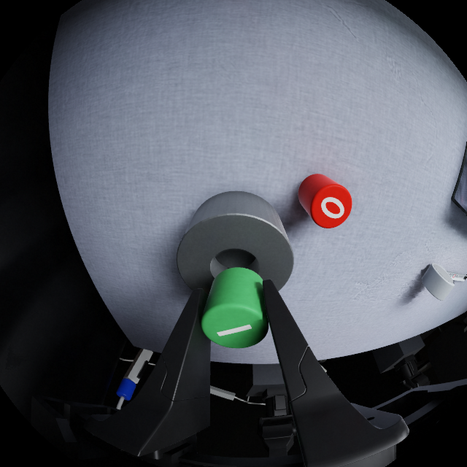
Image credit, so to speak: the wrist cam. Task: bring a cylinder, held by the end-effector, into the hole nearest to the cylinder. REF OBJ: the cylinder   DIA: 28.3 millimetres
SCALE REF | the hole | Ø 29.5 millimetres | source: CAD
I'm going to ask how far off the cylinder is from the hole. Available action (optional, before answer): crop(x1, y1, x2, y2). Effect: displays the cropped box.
crop(120, 210, 290, 380)
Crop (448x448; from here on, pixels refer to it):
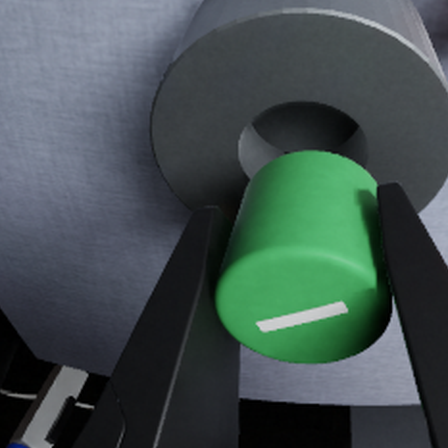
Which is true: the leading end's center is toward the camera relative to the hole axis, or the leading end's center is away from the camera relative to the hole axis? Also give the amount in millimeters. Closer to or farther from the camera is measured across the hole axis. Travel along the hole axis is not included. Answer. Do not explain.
away, 0.6 mm
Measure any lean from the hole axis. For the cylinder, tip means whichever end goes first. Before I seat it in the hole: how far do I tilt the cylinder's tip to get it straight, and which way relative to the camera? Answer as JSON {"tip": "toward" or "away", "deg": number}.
{"tip": "toward", "deg": 9}
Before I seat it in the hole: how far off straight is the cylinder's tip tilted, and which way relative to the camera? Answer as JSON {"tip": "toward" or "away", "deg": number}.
{"tip": "away", "deg": 9}
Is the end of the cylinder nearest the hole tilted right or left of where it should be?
right
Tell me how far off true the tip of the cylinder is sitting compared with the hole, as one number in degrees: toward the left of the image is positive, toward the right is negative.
-3°
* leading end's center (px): [313, 208]
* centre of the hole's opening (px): [303, 155]
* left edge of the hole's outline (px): [238, 152]
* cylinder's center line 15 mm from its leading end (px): [308, 257]
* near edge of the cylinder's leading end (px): [316, 147]
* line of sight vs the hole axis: 40 degrees
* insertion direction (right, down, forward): [0.03, -0.49, 0.87]
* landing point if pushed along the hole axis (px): [314, 157]
